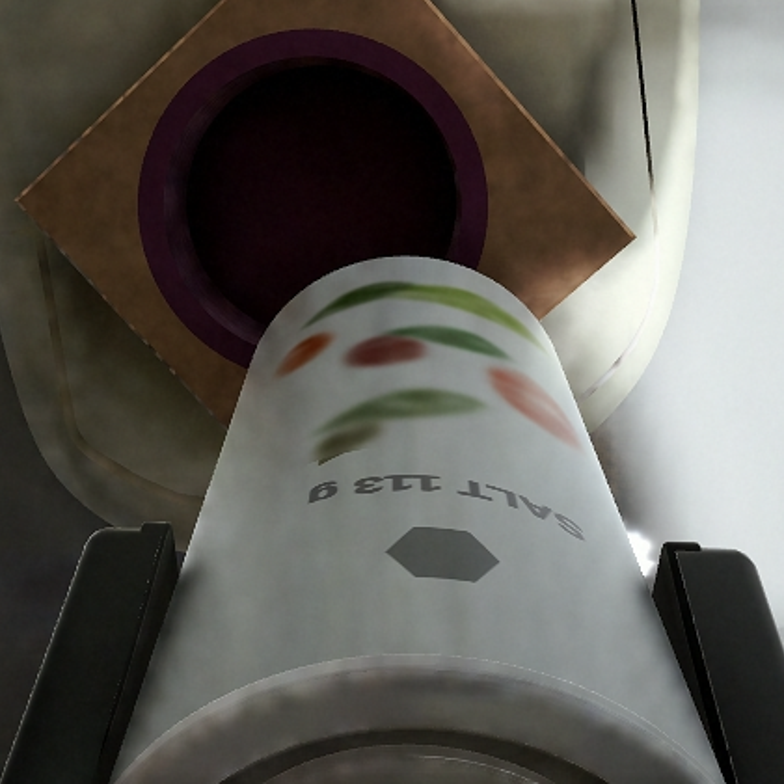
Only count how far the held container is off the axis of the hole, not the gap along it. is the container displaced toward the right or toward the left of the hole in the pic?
toward the right
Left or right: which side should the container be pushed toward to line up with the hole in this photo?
left
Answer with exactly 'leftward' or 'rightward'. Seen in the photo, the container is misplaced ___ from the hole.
rightward
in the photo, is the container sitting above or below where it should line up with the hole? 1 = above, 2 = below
2
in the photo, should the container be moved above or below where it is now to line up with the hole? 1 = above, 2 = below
1
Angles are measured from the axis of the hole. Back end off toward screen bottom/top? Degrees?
Toward screen bottom, 10°
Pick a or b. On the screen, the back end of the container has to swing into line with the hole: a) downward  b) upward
b
